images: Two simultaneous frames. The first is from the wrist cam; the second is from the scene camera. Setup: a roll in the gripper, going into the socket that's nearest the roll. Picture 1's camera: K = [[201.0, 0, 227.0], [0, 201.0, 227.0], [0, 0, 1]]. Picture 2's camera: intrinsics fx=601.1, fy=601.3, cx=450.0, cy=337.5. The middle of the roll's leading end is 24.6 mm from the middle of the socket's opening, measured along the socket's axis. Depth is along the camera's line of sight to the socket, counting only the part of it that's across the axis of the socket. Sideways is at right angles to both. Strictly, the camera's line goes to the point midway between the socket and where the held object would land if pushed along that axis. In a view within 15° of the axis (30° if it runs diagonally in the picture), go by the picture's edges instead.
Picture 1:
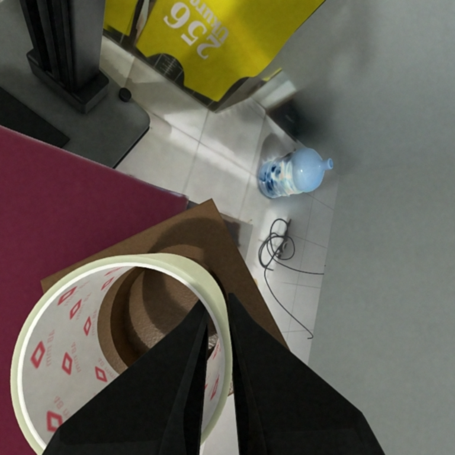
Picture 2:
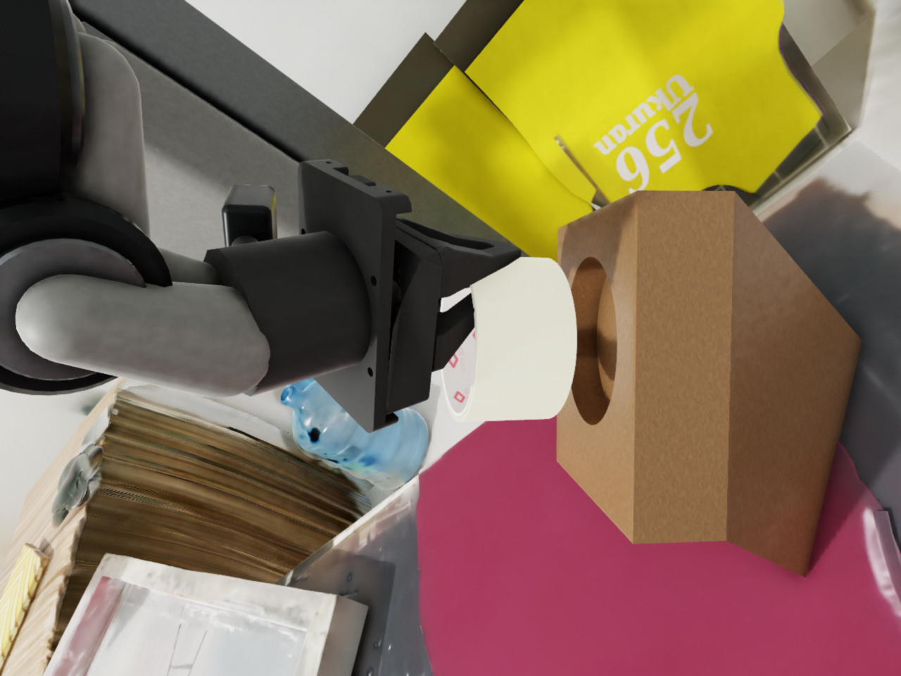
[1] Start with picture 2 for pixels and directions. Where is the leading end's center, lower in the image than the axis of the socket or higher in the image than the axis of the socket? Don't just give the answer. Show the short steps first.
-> Leading end at [543, 338], socket at [588, 340]
Gap along the axis ≈ 24.6 mm
Pushed straight in, it lands at [588, 337]
Its miss has a component of 3.0 px toward the top of the picture
Scale that way ≈ 1.87 px/mm
Offset = 3.0 / 1.87 = 1.6 mm
=> Higher

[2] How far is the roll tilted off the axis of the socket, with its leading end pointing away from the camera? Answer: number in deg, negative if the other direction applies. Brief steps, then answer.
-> If it were straight, the roll would be seen about 77° from end-on
It's seen about 69° from end-on
Its back end leans 77 - 69 = 8° nearer to the camera, so its leading end points further from the camera
=> +8

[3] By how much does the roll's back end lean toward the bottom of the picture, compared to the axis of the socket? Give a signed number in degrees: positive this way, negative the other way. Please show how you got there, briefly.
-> Leading end at [543, 338]
30 mm back along its center line: [489, 338]
If it were straight, that would be at [487, 338]
The difference has a component of 0.3 px toward the top of the picture
At about 1.91 px/mm, that's 0.3 / 1.91 = 0.2 mm
Its back end leans asin(0.2 / 30) = 0° that way
=> 0
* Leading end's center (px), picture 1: [159, 321]
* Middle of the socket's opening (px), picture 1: [169, 313]
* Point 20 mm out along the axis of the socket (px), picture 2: [551, 341]
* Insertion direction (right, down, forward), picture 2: [1.00, -0.01, 0.07]
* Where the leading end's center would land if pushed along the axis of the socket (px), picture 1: [171, 314]

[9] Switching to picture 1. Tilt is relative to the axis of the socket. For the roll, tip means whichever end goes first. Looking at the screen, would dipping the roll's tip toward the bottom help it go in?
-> Yes
